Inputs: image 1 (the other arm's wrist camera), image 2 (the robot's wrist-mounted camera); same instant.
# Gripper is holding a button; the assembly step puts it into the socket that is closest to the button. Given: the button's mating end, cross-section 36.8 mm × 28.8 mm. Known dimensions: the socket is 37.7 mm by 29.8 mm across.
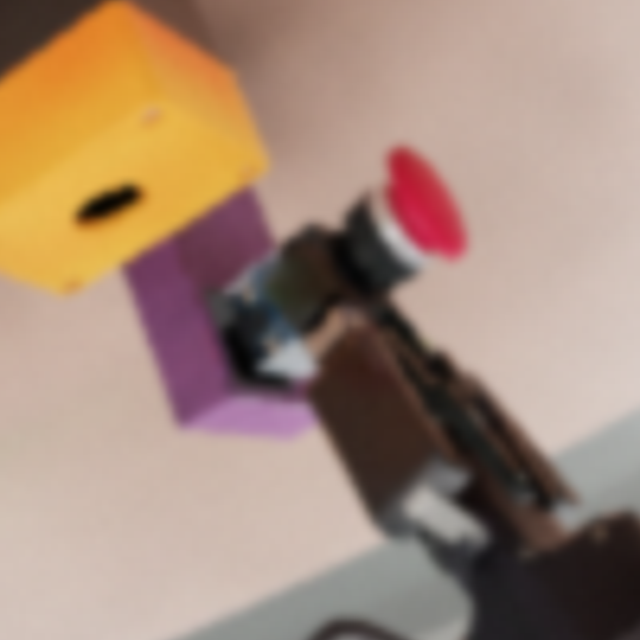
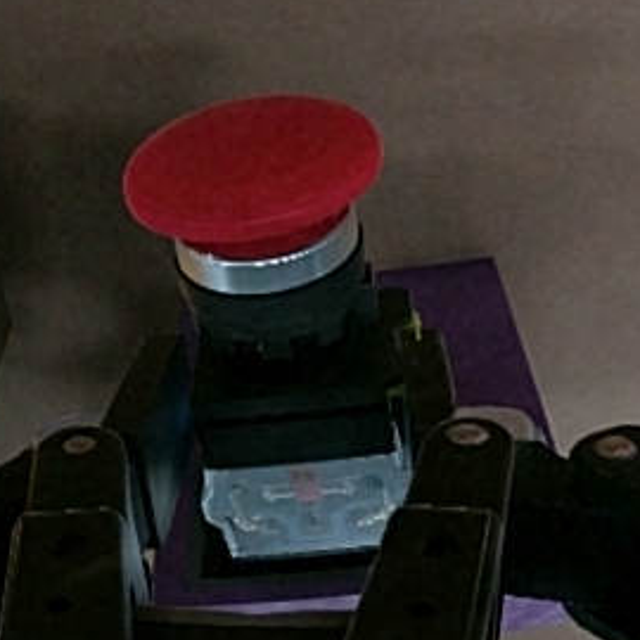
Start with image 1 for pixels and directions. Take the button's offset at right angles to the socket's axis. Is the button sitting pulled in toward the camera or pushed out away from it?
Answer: Pushed out away from the camera, 4 mm.
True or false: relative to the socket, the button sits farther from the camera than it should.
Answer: True
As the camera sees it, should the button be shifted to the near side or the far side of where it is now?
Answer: the near side
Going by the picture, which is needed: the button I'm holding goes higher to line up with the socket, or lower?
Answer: higher
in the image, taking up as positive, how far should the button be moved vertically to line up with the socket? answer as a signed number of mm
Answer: +1 mm
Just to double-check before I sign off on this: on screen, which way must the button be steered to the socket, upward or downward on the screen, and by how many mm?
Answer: Upward, 1 mm
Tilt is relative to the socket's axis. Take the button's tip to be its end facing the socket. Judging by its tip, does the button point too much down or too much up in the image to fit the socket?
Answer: down
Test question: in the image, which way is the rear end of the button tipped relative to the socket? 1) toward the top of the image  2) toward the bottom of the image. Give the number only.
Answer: 1
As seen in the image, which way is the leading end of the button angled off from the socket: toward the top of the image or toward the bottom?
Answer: bottom
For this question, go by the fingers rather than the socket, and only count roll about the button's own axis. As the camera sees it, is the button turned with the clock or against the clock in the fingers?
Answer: against
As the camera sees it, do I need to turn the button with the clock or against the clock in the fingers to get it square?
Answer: with
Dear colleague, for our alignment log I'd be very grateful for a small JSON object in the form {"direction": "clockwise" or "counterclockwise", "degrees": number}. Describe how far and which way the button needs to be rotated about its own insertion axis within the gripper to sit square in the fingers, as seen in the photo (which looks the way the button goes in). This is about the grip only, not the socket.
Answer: {"direction": "clockwise", "degrees": 2.1}
